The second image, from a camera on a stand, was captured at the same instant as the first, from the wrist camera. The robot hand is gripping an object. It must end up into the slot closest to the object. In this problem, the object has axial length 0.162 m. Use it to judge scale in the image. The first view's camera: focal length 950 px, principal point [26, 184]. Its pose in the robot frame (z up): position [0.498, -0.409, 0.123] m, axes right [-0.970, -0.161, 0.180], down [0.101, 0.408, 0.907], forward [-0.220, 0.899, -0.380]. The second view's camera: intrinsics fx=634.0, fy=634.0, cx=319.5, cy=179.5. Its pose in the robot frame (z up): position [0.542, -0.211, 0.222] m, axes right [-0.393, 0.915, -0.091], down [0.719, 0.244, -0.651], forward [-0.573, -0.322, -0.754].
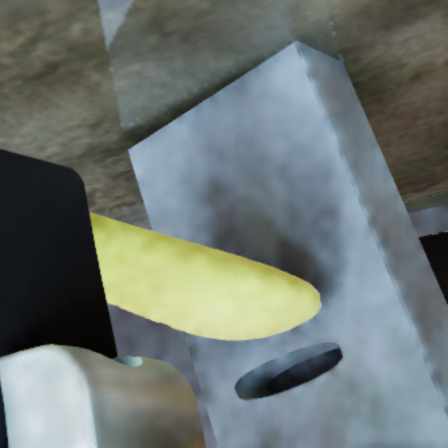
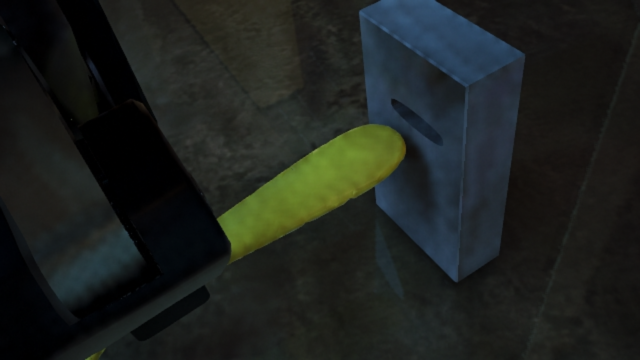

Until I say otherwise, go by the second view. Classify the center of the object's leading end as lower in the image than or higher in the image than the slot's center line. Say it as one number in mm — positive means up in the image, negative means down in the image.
-0.5
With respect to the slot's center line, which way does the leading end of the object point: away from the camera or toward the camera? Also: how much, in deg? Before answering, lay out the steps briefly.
Leading end at [398, 133]
50 mm back along its center line: [254, 226]
If it were straight, that would be at [250, 215]
The difference has a component of 3.6 px away from the camera
At about 0.65 px/mm, that's 3.6 / 0.65 = 5.5 mm
Its tail end leans asin(5.5 / 50) = 6° that way, so its leading end points toward the camera
Answer: Toward, 6 degrees
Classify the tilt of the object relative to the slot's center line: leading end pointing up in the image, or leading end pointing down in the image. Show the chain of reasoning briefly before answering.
Leading end at [398, 133]
50 mm back along its center line: [254, 226]
If it were straight, that would be at [250, 215]
The difference has a component of 12.1 px down in the image
At about 3.65 px/mm, that's 12.1 / 3.65 = 3.3 mm
Its tail end leans asin(3.3 / 50) = 4° that way, so its leading end points up in the image
Answer: Up
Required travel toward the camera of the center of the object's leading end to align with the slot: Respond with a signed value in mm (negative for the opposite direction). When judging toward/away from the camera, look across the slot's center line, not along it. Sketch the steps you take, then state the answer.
The second view: leading end at [398, 133], slot at [416, 121]
The first view: leading end at [292, 322], slot at [286, 372]
Let g be the gap along the axis, d the offset away from the second view's camera, and s the offset downward in the second view
s ≈ 0.5 mm
In the second view it looks 6.1 mm out along the axis: 0.89 g + 0.46 d = 6.1
In the first view it looks -8.7 mm across the axis (down is positive): -0.93 d - 0.37 s = -8.7
Solving: g = 2.1 mm, d = 9.2 mm
Answer: +9.2
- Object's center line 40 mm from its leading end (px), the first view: [150, 277]
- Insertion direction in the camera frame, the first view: [0.72, 0.14, 0.68]
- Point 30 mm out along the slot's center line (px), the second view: [327, 170]
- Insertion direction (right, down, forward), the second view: [0.84, -0.46, 0.30]
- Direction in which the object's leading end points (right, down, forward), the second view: [0.83, -0.53, 0.19]
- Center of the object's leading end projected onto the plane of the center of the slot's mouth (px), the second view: [404, 130]
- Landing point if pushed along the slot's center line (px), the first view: [298, 323]
